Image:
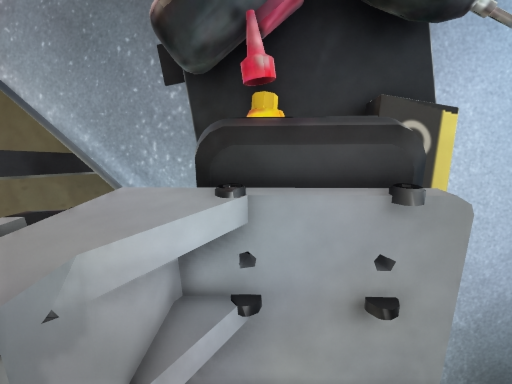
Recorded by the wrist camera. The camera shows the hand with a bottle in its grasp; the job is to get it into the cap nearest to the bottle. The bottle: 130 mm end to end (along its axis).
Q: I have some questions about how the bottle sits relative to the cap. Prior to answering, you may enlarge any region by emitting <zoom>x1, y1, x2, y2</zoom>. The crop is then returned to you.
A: <zoom>220, 40, 320, 140</zoom>
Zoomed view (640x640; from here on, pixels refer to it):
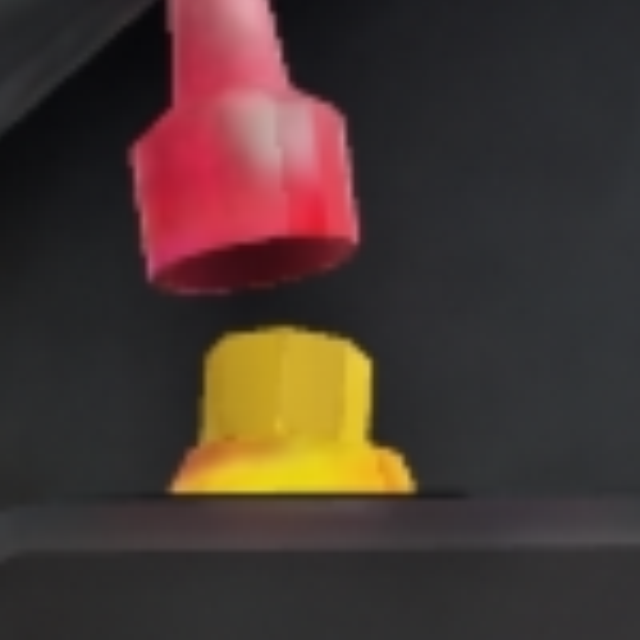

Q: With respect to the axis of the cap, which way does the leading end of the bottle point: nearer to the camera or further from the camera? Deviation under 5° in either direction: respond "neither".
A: Further

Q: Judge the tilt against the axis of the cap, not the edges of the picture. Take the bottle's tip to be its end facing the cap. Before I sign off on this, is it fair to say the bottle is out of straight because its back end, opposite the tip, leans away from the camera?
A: No

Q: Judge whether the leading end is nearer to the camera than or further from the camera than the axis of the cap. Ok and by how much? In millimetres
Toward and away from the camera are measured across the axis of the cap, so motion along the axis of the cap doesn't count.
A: Can't tell exactly from this view: somewhere between 7.0 mm nearer and 5.0 mm further. A closer look or another angle would help.

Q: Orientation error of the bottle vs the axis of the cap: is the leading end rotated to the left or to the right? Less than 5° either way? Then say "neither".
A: Right

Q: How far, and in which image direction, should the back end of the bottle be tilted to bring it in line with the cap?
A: 9.7° to the right
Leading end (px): [288, 360]
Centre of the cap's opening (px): [253, 262]
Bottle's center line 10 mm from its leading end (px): [282, 467]
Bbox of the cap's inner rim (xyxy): [165, 237, 342, 285]
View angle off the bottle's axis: 69.9°
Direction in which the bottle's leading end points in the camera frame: [0.05, -1.00, -0.01]
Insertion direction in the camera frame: [-0.13, -0.97, -0.19]
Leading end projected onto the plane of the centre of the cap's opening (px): [275, 250]
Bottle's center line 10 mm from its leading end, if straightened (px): [301, 470]
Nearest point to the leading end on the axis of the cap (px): [265, 369]
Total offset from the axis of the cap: 3.9 mm
